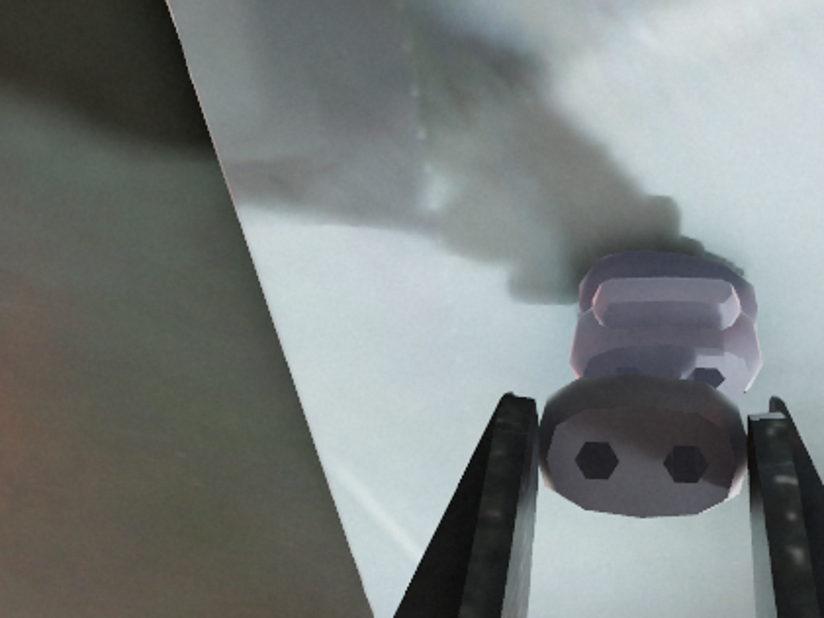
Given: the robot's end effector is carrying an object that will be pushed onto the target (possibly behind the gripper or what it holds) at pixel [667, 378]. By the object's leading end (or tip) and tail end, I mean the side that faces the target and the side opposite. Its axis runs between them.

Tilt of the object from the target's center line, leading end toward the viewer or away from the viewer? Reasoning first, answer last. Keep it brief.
If it were straight, the object would be seen about 56° from end-on
It's seen about 28° from end-on
Its tail end leans 56 - 28 = 28° toward the viewer, so its leading end points away from the viewer
=> away
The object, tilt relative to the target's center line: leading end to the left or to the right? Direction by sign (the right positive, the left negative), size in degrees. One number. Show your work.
Leading end at (641, 426)
10 mm back along its center line: (641, 478)
If it were straight, that would be at (643, 516)
The difference has a component of 0.8 px to the left
At about 10.1 px/mm, that's 0.8 / 10.1 = 0.1 mm
Its tail end leans asin(0.1 / 10) = 1° that way, so its leading end points to the right
=> 1
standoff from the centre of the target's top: 6.3 mm
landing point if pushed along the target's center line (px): (640, 376)
